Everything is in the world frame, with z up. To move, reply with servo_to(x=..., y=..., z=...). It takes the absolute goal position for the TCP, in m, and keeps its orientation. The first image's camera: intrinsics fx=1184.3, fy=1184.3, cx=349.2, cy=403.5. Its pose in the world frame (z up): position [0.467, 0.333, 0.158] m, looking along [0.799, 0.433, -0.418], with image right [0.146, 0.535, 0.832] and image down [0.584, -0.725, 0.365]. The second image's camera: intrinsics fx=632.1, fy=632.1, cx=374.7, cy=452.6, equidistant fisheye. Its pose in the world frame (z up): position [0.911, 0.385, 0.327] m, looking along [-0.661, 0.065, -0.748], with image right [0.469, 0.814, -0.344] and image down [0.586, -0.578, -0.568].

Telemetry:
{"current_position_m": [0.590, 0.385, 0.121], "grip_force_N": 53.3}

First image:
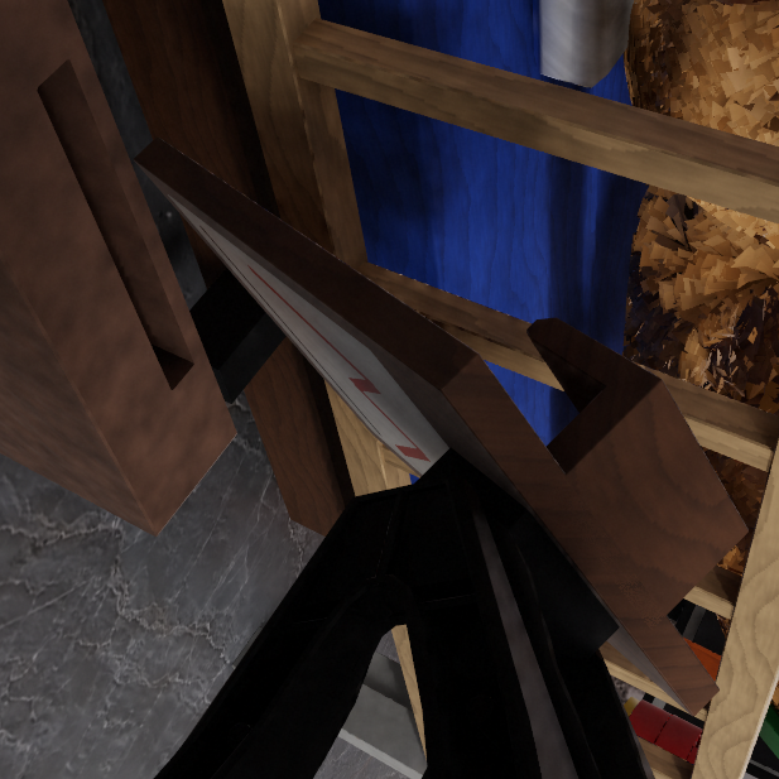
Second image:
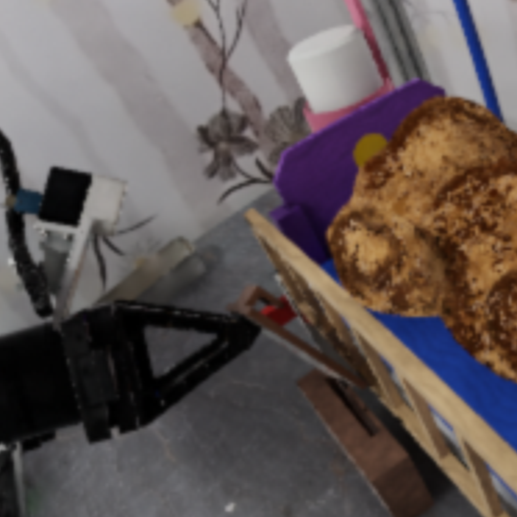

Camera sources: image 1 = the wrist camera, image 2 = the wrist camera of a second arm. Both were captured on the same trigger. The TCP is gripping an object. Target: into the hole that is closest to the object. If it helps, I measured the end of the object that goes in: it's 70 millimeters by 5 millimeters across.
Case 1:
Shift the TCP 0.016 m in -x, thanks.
servo_to(x=0.574, y=0.385, z=0.121)
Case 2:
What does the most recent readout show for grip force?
53.3 N
